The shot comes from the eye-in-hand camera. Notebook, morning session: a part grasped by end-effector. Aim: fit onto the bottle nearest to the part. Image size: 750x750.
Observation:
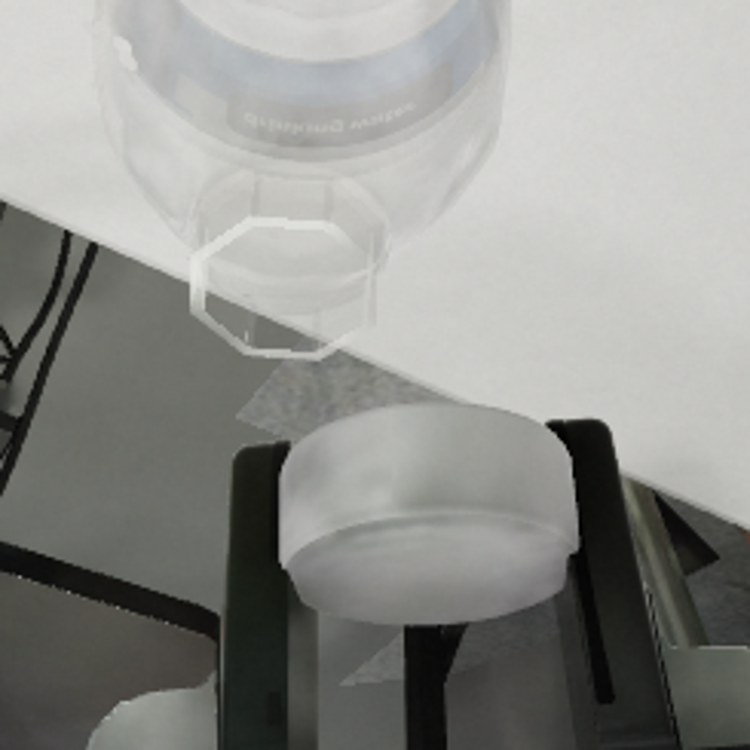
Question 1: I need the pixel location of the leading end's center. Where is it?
x=424, y=468
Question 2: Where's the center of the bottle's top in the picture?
x=287, y=292
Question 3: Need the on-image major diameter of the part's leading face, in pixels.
290 px
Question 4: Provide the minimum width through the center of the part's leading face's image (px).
129 px
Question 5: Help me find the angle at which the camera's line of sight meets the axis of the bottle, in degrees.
43°
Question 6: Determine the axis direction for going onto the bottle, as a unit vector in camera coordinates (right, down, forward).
[0.01, -0.75, 0.67]
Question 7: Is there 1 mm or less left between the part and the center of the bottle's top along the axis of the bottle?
No
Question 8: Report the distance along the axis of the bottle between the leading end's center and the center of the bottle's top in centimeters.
2.90 cm
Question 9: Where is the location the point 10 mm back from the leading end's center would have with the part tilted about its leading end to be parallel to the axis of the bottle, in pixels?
x=427, y=548
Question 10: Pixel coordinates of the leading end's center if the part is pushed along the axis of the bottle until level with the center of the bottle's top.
x=418, y=276
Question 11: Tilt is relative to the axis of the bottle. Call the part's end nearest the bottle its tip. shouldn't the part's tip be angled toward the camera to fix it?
no
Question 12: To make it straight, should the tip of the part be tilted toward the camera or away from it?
The tip should be tilted 12° away from the camera.
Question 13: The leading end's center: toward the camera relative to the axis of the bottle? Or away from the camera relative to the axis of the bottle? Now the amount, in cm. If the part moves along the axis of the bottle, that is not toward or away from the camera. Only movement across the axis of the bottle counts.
Toward, 0.30 cm
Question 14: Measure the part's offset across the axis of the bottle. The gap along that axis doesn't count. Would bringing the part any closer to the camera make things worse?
Yes
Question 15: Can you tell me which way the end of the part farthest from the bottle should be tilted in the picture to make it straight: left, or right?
Left
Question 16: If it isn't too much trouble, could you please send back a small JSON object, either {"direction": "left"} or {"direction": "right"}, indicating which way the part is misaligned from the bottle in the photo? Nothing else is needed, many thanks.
{"direction": "right"}
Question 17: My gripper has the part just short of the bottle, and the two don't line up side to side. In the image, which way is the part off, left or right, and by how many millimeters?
Right, 15.4 mm
